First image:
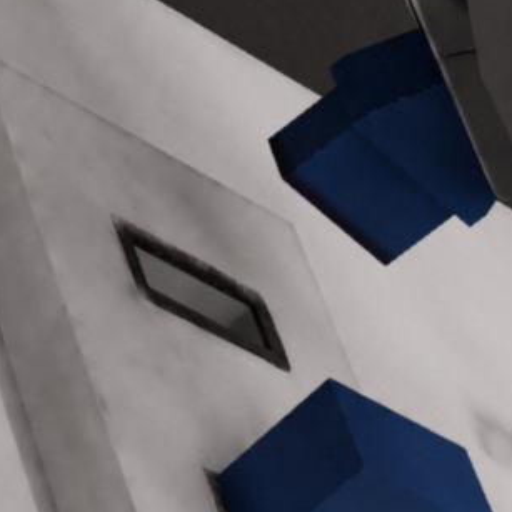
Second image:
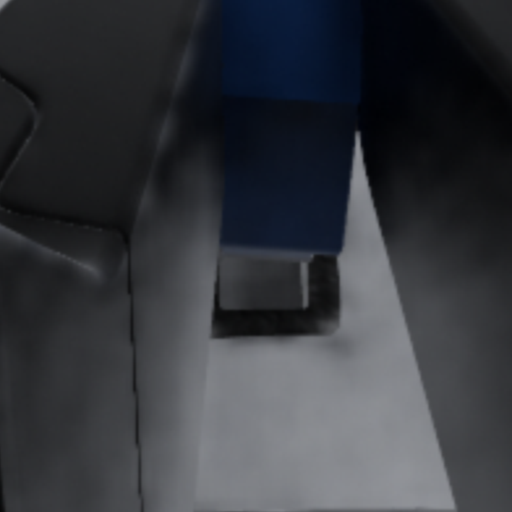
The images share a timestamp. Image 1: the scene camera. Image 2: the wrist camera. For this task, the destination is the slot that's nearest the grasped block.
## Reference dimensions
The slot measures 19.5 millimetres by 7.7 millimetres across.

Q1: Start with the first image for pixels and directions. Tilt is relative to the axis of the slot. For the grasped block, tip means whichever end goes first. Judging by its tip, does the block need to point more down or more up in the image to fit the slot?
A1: down

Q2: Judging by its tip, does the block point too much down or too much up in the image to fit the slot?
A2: up

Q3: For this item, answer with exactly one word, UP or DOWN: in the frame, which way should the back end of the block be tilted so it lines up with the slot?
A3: UP

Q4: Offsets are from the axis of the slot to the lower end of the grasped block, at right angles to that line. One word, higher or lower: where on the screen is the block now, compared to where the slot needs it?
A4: lower

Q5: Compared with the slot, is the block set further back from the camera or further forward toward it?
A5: Further back

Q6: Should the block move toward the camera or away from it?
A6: toward

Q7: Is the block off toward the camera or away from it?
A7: away

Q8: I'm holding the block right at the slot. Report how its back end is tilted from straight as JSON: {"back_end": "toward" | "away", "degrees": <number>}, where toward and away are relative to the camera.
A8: {"back_end": "away", "degrees": 5}

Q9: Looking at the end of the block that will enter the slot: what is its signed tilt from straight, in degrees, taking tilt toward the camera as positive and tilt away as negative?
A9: 5°

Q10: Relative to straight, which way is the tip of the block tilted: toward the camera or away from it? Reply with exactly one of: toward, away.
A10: toward
